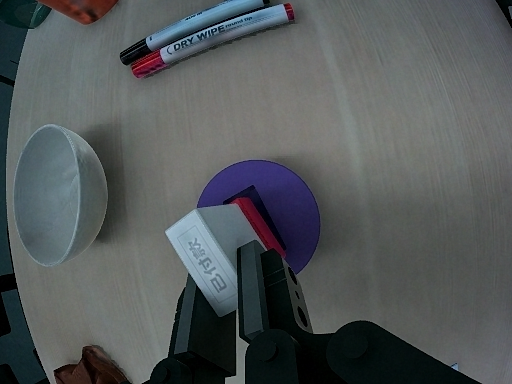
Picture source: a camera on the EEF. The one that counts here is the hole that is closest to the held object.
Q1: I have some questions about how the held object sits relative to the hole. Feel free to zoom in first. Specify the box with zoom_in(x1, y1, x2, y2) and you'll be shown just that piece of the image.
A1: zoom_in(180, 140, 330, 290)
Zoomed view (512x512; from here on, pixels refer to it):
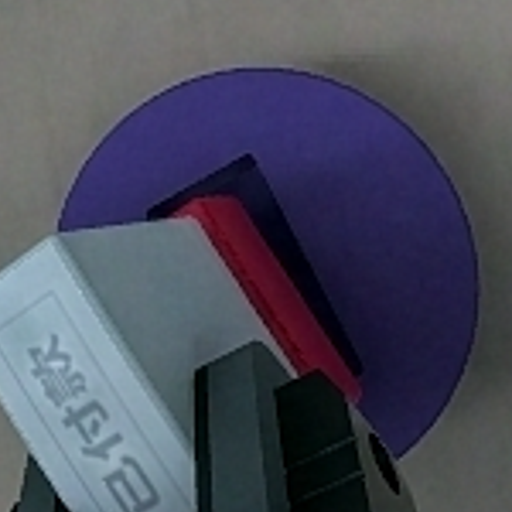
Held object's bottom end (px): (252, 322)
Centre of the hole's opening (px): (252, 290)
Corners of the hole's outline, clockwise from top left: (144, 211), (251, 151), (366, 372), (253, 426)
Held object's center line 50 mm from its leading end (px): (149, 391)
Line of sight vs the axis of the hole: 14°
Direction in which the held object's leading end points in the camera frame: [0.22, 0.00, 0.98]

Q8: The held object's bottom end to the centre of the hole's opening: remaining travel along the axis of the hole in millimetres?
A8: Hard to tell from nearly end-on: roughly 0 to 11 mm. A side view would settle it.
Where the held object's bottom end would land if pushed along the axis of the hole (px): (257, 320)
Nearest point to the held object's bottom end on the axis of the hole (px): (247, 292)

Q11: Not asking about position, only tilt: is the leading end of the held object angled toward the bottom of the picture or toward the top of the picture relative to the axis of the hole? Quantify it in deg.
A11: Up, 2°

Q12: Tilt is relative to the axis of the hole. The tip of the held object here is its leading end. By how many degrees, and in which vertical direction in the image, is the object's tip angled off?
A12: 2° up

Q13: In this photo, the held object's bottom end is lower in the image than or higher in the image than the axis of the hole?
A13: Lower

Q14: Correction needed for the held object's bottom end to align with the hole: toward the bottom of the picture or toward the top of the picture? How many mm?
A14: Up, 4.9 mm

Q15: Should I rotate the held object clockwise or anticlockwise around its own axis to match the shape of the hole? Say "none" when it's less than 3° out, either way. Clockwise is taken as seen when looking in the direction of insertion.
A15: Clockwise

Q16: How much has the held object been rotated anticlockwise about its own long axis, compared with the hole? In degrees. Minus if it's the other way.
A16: +6

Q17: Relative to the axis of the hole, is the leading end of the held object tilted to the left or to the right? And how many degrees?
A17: 0°
